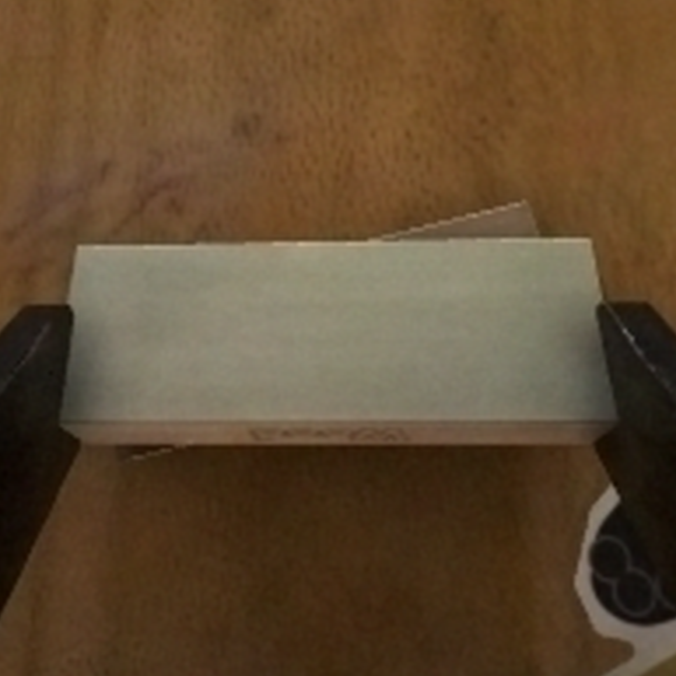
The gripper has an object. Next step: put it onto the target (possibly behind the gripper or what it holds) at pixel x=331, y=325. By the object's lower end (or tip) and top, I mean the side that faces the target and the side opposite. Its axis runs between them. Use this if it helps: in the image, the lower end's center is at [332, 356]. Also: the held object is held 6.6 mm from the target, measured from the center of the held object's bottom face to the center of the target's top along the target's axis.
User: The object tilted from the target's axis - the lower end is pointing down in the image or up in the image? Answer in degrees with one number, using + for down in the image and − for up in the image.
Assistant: +12
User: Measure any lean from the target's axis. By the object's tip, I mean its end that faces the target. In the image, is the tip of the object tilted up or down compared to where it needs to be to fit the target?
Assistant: down
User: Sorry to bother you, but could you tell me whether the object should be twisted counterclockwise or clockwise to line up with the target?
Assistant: Counterclockwise
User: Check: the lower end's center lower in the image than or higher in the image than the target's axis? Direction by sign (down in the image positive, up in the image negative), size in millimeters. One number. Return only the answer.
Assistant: +5.3
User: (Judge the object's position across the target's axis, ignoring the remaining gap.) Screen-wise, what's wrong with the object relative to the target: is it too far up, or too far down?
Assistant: It's too far down on the screen.
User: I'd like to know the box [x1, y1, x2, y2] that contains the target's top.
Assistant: [92, 198, 581, 464]
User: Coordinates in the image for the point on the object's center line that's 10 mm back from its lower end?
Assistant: [329, 336]
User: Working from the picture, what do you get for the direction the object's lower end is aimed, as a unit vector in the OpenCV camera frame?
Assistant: [0.07, 0.52, 0.85]
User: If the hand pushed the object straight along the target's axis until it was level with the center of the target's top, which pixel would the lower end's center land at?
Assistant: [332, 359]
